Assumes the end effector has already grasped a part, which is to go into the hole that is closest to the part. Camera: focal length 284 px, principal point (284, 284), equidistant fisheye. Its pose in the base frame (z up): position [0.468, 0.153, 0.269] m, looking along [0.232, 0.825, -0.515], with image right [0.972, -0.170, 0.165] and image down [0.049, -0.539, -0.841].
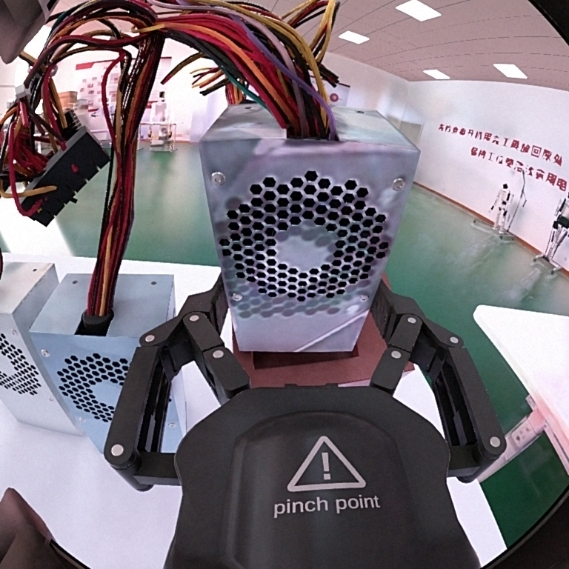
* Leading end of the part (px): (295, 316)
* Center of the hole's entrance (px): (301, 325)
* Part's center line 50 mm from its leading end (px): (298, 272)
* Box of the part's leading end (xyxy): [239, 285, 352, 351]
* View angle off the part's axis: 35°
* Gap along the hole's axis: 10.4 mm
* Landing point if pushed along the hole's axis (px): (294, 321)
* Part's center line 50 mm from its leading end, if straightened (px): (299, 283)

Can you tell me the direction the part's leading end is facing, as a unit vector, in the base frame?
[0.19, 0.26, -0.95]

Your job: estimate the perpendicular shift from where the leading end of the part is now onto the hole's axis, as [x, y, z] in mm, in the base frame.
[5.2, -4.2, -0.8]

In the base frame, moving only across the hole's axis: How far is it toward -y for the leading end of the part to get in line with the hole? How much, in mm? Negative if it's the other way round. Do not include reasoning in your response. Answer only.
4.2

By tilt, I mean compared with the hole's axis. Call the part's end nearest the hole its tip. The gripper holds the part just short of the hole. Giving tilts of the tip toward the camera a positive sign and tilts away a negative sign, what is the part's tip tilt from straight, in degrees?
+10°

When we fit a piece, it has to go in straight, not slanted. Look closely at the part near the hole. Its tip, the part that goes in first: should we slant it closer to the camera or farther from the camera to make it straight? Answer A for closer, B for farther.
B

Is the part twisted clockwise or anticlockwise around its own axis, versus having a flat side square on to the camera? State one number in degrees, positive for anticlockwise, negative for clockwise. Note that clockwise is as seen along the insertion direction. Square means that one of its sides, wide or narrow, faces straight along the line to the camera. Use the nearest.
4

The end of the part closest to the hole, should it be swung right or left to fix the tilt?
It should be swung left.

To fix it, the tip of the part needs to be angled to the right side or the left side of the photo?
It needs to be angled to the left side.

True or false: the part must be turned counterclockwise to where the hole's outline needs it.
True

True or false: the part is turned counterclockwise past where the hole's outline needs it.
False

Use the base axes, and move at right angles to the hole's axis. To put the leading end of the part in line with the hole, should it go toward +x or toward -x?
+x

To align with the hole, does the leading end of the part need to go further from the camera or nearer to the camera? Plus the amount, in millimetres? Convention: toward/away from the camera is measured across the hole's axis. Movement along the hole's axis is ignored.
Nearer, 2.8 mm

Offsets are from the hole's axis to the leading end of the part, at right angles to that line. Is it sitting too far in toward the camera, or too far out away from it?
Too far out away from it
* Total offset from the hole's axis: 6.8 mm
